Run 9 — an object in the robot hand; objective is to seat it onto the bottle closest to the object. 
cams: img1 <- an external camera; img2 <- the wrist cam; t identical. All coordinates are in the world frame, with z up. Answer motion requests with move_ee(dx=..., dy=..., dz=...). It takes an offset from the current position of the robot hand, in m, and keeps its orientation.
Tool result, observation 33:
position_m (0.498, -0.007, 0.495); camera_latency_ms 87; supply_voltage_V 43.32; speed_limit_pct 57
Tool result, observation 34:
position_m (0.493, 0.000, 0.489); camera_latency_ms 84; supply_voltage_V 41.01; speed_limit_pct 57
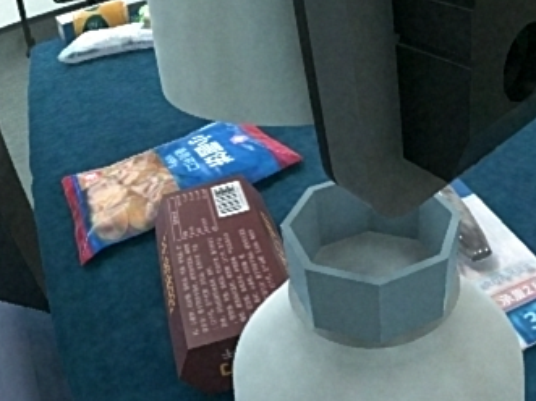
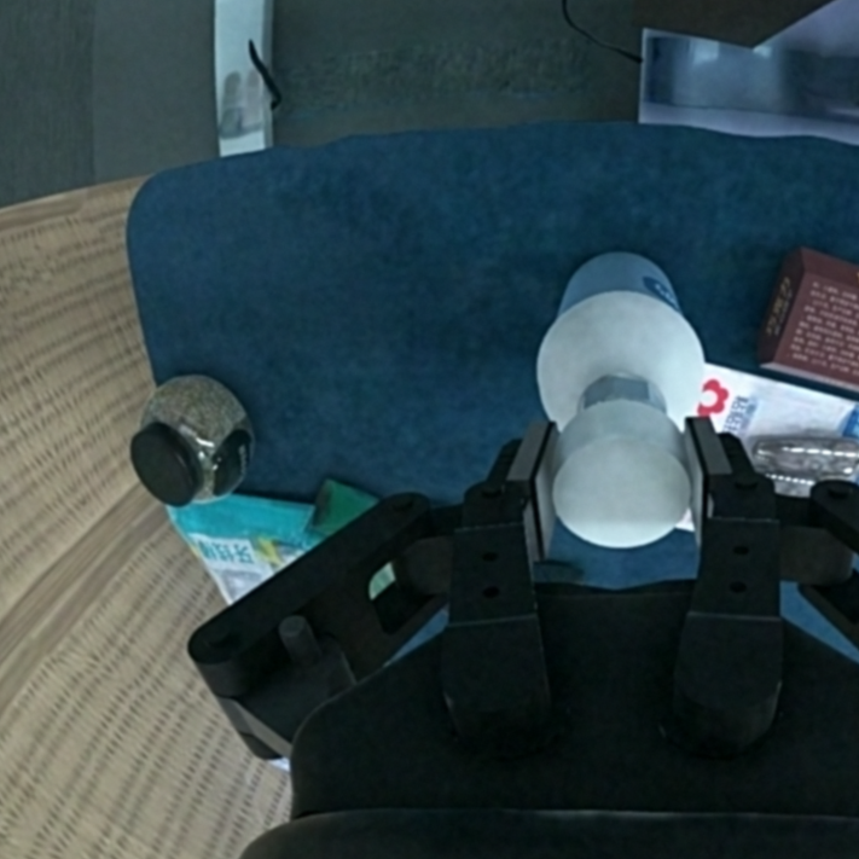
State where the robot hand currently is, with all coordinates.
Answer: (0.493, 0.000, 0.489)

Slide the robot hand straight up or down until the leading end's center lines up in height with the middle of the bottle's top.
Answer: move_ee(dx=0.000, dy=0.000, dz=-0.030)

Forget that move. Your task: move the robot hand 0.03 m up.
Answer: move_ee(dx=0.000, dy=0.000, dz=0.030)
